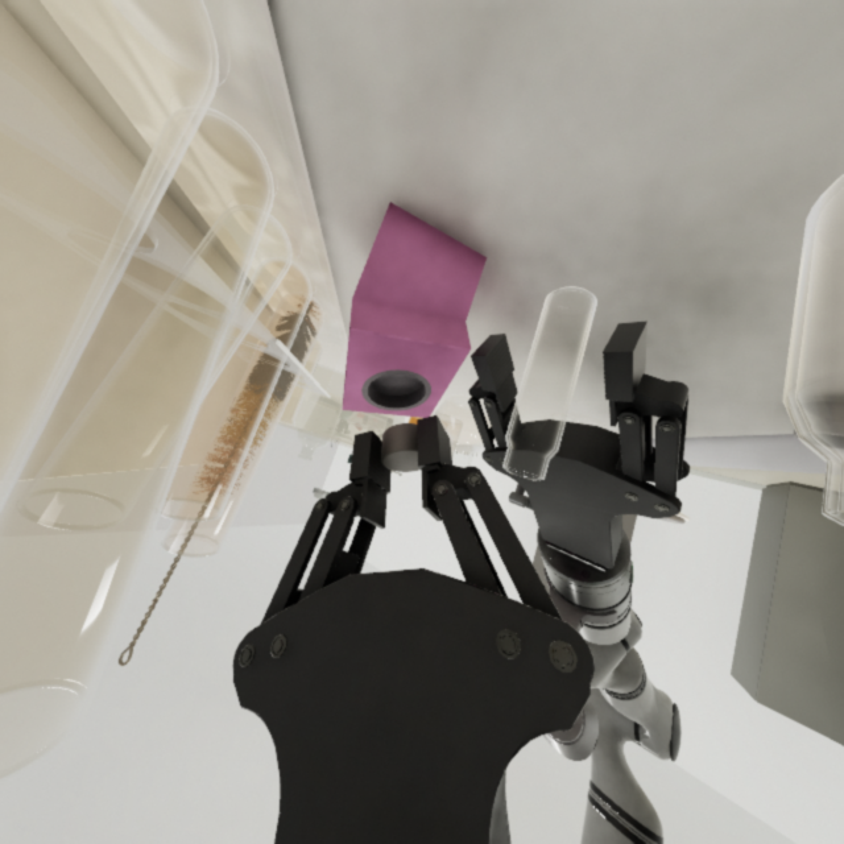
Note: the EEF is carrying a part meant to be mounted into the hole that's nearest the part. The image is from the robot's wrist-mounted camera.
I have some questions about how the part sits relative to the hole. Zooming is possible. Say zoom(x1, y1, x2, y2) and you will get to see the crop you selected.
zoom(320, 340, 470, 490)
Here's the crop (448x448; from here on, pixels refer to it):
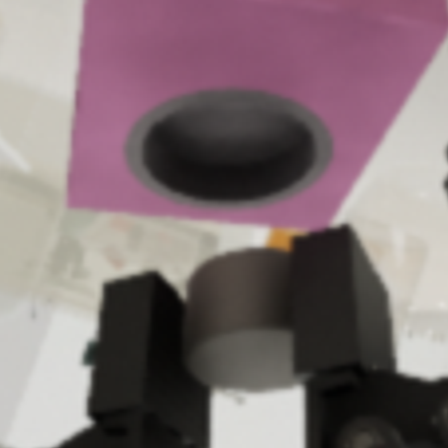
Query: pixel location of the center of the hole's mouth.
[229, 155]
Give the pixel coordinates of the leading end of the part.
[259, 285]
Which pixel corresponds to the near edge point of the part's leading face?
[259, 244]
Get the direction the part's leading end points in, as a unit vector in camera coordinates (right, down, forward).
[-0.04, -0.83, 0.56]
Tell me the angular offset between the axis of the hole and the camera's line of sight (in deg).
55°
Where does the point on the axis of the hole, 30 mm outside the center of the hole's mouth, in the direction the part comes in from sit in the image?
[233, 343]
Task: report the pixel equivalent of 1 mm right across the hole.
6.8
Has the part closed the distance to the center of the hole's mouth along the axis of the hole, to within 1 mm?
No
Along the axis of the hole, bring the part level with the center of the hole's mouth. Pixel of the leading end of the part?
[254, 168]
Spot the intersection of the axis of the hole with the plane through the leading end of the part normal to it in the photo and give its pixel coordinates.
[232, 274]
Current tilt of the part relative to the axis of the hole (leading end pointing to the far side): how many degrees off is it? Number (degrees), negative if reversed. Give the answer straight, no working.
+5
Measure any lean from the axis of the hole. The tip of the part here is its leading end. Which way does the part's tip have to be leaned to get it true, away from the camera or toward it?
Toward
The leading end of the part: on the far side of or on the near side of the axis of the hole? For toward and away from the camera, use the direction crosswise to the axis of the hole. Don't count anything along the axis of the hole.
Far side
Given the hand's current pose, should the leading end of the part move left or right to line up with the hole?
Left
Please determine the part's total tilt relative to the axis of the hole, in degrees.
5°
